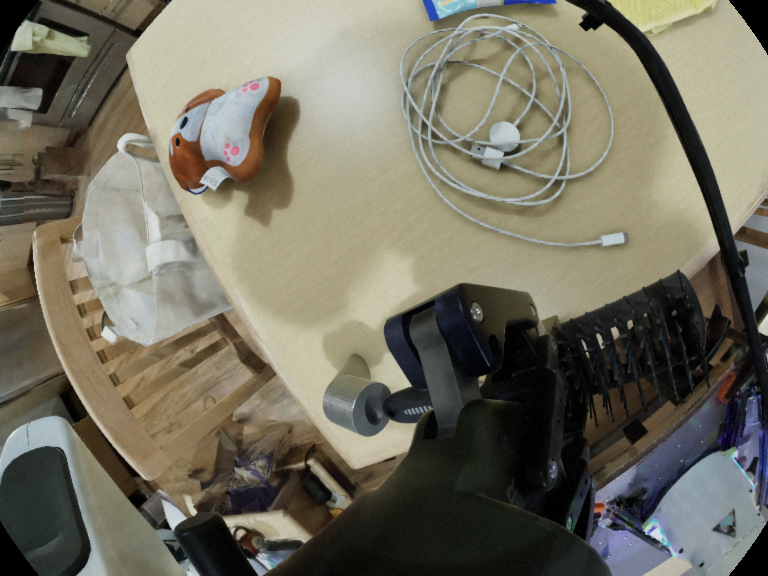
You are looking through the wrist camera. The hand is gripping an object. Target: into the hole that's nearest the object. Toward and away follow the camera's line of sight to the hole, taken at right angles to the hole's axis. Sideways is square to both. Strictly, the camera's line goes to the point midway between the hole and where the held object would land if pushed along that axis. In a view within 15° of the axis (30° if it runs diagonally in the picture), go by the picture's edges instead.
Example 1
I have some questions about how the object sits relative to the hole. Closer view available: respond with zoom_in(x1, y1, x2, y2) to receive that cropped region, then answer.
zoom_in(350, 360, 460, 470)
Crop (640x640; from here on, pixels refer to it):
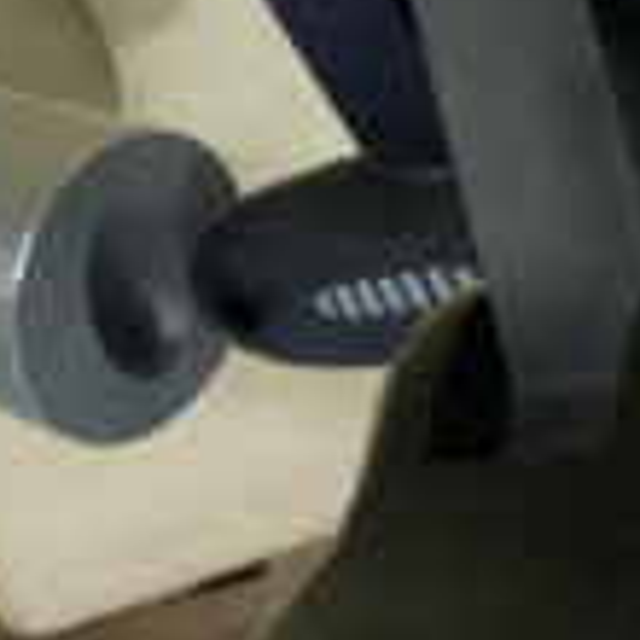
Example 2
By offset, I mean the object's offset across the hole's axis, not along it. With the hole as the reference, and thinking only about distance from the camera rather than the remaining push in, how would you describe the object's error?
Further from the camera than the target
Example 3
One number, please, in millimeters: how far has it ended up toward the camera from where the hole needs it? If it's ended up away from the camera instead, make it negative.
-9.3 mm
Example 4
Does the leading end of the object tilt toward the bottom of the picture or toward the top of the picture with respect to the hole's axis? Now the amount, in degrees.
down, 19°
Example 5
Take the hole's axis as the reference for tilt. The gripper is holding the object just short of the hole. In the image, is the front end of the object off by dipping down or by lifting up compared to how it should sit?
down
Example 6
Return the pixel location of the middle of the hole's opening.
[139, 291]
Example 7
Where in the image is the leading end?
[198, 297]
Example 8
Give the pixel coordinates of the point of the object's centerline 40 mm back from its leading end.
[423, 253]
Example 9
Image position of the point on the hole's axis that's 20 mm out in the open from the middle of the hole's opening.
[250, 326]
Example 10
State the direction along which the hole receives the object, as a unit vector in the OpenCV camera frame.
[-0.72, 0.04, 0.69]
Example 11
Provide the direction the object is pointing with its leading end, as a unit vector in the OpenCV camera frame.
[-0.69, 0.39, 0.60]
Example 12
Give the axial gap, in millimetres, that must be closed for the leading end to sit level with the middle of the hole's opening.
2.1 mm
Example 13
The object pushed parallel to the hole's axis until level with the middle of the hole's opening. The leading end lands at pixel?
[186, 294]
